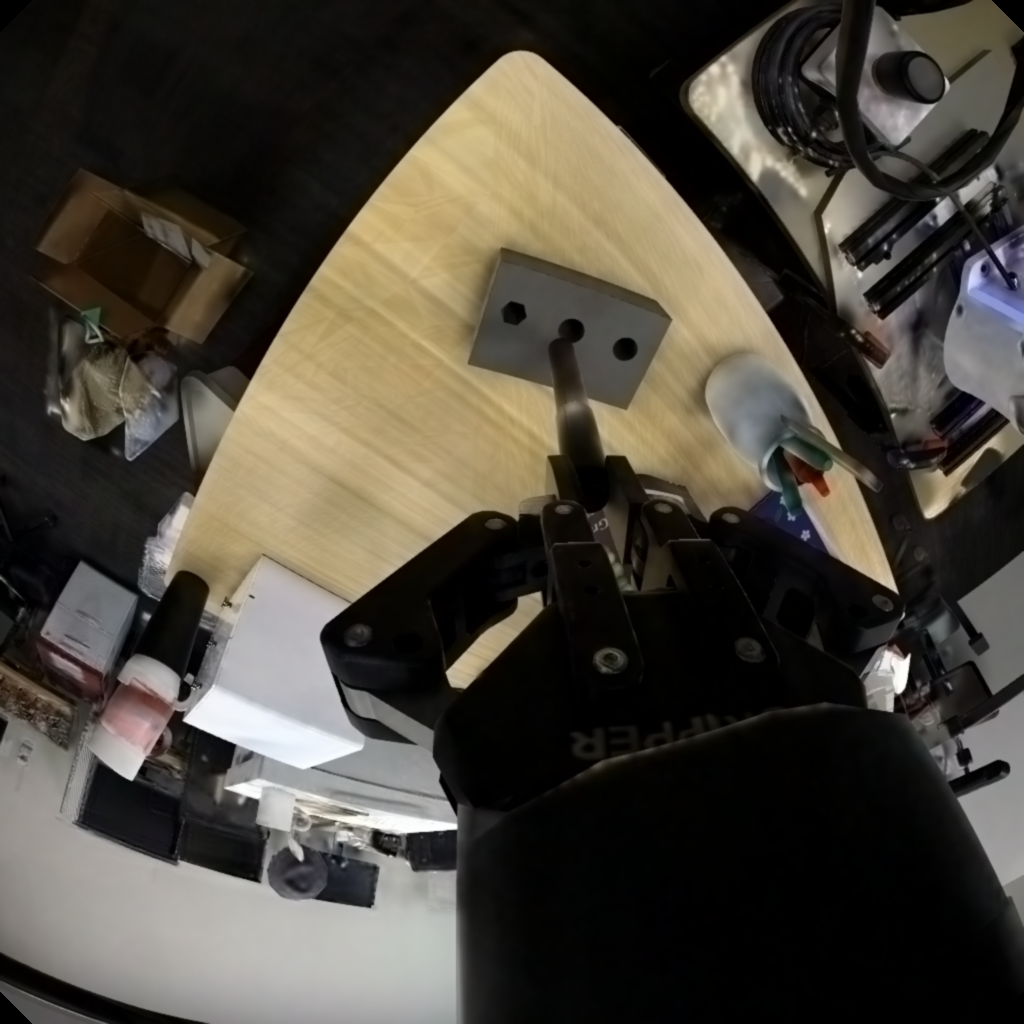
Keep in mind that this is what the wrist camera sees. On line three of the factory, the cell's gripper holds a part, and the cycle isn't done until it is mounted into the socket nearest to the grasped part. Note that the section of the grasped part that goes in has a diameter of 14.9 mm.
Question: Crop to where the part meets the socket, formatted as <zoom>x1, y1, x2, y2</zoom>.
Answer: <zoom>510, 310, 620, 420</zoom>
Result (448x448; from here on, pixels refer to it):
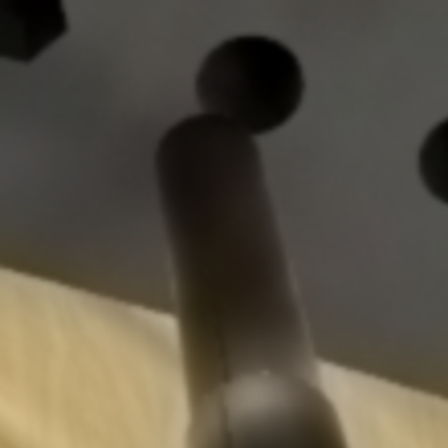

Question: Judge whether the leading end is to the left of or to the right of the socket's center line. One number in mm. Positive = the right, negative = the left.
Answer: -9.0

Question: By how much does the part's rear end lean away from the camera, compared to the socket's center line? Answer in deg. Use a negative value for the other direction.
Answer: -2

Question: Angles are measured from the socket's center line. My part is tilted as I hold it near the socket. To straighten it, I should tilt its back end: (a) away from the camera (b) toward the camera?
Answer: a

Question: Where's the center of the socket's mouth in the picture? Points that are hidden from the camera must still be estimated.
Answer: x=249, y=85

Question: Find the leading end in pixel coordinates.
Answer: x=207, y=161

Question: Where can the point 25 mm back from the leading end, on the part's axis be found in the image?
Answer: x=222, y=231

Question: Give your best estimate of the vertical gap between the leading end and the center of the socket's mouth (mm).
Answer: 22.9

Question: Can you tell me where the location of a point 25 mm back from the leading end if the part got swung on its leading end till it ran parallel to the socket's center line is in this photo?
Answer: x=226, y=237

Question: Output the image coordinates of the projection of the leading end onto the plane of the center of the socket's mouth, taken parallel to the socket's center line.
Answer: x=192, y=100
